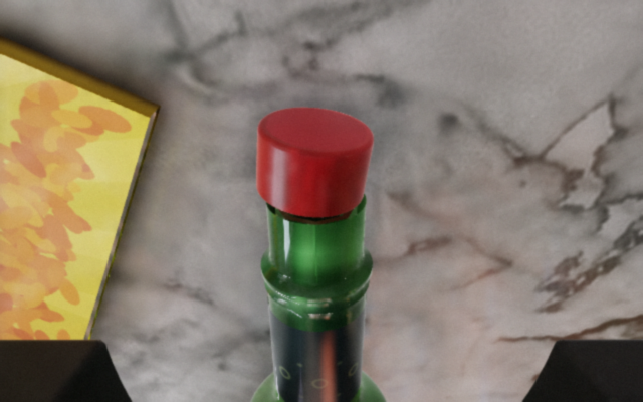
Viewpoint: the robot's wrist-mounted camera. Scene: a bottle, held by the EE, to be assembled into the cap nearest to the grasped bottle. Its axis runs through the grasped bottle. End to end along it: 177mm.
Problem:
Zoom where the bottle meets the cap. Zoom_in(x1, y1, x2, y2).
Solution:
zoom_in(150, 2, 550, 402)
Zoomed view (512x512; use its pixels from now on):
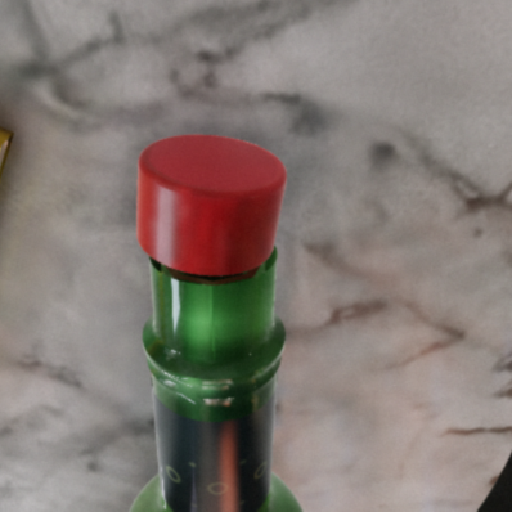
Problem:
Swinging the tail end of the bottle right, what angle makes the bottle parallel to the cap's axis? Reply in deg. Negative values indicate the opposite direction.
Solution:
-6
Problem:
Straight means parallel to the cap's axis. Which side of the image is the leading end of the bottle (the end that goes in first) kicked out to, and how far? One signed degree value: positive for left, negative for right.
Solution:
6°
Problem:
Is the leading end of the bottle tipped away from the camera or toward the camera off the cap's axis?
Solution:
Away
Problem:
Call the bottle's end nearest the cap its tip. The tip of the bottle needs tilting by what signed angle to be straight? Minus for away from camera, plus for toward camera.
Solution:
+4°
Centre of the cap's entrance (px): [205, 235]
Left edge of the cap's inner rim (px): [139, 228]
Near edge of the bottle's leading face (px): [209, 285]
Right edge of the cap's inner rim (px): [271, 243]
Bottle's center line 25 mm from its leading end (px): [214, 362]
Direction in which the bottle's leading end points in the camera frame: [0.00, -0.88, -0.48]
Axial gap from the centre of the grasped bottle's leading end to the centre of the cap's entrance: 3.2 mm
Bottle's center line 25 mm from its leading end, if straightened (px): [201, 355]
